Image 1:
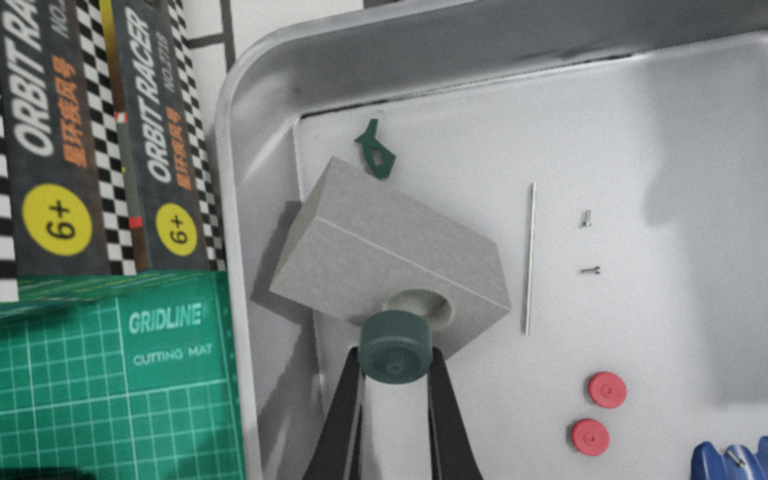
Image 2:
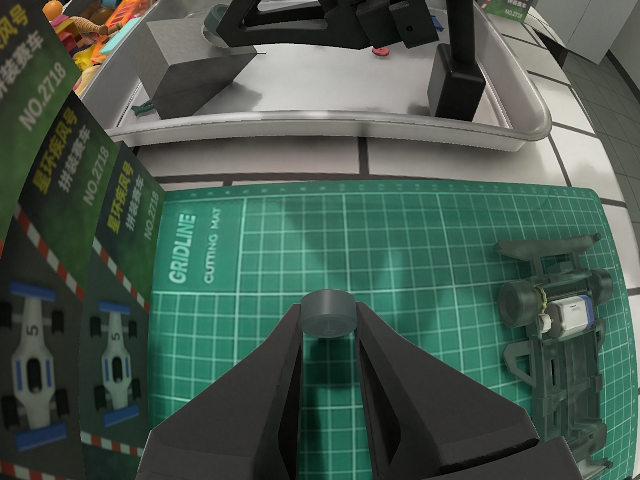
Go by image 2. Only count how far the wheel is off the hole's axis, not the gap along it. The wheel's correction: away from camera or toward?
Away from the camera.
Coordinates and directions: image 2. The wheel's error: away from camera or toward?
Toward the camera.
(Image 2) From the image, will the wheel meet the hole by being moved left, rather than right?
No
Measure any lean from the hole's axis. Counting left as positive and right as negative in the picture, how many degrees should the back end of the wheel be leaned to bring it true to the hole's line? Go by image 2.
-4°
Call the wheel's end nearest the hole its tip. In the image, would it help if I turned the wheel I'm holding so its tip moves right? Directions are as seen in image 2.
No
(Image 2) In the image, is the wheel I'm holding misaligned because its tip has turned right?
Yes
